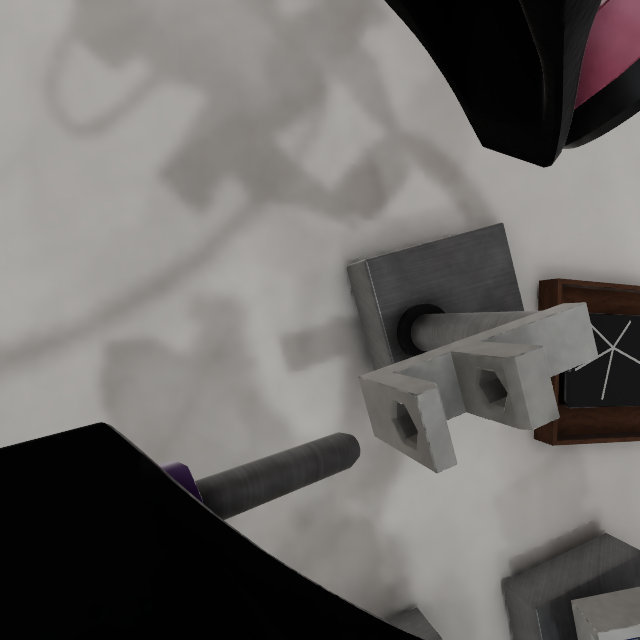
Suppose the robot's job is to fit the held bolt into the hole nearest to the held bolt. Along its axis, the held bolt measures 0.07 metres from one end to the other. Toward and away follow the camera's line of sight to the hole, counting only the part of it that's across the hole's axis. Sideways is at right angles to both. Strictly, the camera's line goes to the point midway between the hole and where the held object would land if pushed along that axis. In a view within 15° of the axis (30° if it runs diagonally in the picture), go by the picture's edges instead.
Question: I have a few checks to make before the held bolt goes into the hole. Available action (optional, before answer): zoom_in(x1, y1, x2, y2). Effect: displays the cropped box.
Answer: zoom_in(210, 310, 470, 570)
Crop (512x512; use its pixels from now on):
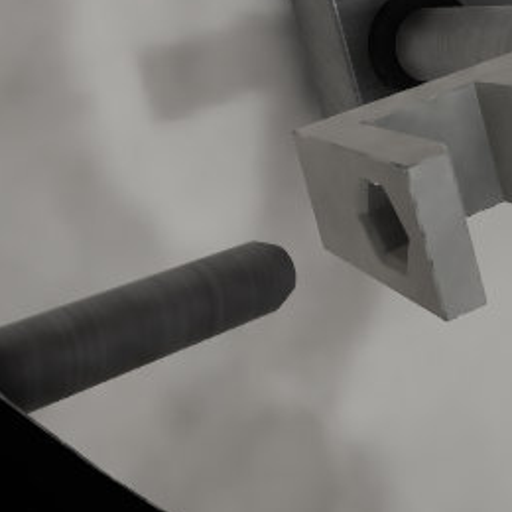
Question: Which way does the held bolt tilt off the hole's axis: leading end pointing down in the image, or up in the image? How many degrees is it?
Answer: down, 1 deg
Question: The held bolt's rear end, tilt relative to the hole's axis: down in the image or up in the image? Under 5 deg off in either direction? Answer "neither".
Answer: neither
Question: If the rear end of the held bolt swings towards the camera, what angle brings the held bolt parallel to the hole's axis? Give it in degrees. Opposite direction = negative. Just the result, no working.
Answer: -22
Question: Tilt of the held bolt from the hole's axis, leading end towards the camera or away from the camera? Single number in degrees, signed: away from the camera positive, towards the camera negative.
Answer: 22
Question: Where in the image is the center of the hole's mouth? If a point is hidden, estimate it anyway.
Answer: (381, 224)
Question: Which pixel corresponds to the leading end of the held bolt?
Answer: (280, 269)
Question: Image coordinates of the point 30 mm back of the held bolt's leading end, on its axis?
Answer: (40, 359)
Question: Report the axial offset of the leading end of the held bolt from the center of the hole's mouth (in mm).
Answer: 14 mm
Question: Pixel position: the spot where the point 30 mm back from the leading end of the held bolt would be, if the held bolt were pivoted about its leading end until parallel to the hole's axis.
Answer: (22, 374)
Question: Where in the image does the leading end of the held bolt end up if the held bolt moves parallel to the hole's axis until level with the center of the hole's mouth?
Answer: (382, 227)
